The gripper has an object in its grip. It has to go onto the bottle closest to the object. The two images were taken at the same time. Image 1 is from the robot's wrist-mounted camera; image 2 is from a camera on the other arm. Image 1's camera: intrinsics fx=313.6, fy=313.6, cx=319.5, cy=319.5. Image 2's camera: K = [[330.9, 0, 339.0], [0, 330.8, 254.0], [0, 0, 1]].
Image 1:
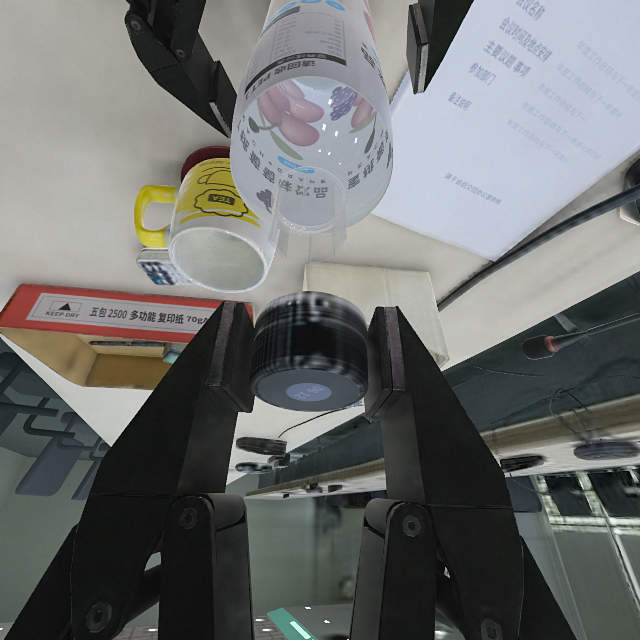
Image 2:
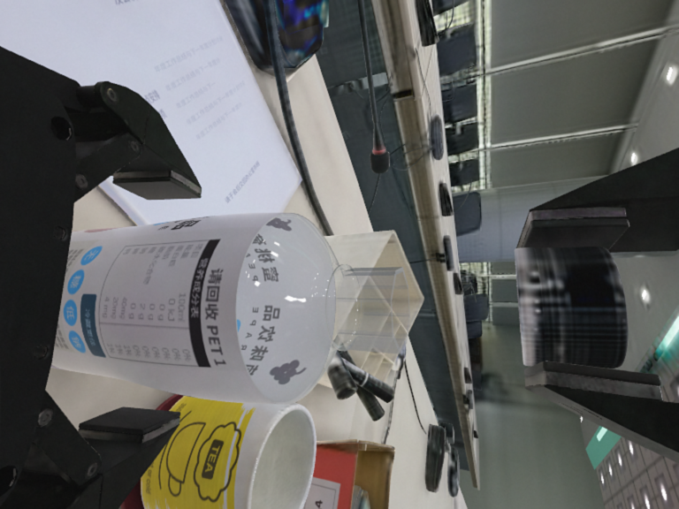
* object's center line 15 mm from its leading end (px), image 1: [309, 373]
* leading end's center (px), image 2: [518, 305]
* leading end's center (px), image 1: [311, 326]
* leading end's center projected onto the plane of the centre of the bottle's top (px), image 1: [314, 246]
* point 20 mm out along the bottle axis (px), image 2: [472, 310]
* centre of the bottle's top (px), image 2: [401, 308]
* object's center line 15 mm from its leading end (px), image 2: [585, 305]
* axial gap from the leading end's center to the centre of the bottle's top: 32 mm
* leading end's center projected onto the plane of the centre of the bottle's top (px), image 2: [403, 303]
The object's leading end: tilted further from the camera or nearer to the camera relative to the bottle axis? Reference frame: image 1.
further
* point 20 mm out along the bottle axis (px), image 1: [304, 287]
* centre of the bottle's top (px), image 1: [306, 239]
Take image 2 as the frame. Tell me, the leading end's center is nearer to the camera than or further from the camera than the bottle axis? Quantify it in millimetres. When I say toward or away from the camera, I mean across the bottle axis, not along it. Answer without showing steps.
4 mm further
